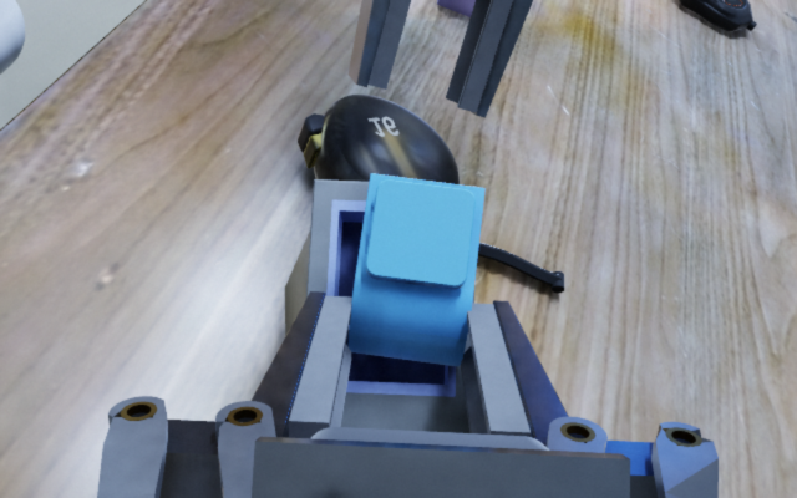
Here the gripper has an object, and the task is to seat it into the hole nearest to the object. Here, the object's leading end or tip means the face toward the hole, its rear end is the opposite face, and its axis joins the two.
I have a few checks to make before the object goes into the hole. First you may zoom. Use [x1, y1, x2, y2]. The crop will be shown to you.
[200, 0, 600, 400]
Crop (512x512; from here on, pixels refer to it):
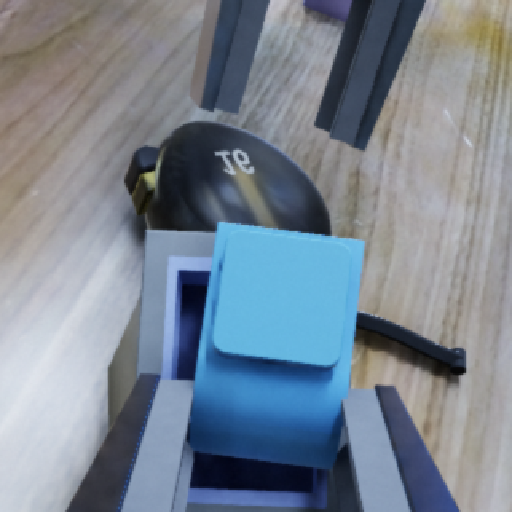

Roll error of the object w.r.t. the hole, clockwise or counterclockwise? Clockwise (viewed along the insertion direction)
Clockwise

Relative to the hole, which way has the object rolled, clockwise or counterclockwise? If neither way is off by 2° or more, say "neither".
Clockwise

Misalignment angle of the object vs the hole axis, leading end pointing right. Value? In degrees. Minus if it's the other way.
0

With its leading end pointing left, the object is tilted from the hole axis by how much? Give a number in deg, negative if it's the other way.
0

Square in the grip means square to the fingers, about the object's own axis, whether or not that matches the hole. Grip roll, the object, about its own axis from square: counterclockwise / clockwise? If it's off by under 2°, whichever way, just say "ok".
Clockwise

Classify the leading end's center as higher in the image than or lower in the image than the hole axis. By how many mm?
Higher, 5 mm

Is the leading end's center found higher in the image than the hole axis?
Yes

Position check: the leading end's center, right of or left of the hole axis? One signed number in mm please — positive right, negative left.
6

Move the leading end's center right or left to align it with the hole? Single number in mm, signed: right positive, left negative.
-6

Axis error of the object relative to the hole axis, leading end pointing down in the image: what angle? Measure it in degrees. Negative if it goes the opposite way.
1

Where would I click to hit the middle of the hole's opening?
(245, 378)

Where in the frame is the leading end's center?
(274, 356)

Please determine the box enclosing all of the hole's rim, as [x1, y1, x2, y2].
[164, 269, 322, 493]

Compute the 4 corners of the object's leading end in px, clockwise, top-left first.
(220, 248), (354, 265), (331, 470), (190, 450)

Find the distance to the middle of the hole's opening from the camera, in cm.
20.4 cm

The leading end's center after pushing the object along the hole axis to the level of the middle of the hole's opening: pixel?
(273, 356)

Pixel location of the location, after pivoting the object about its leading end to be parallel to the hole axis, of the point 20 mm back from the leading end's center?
(276, 341)
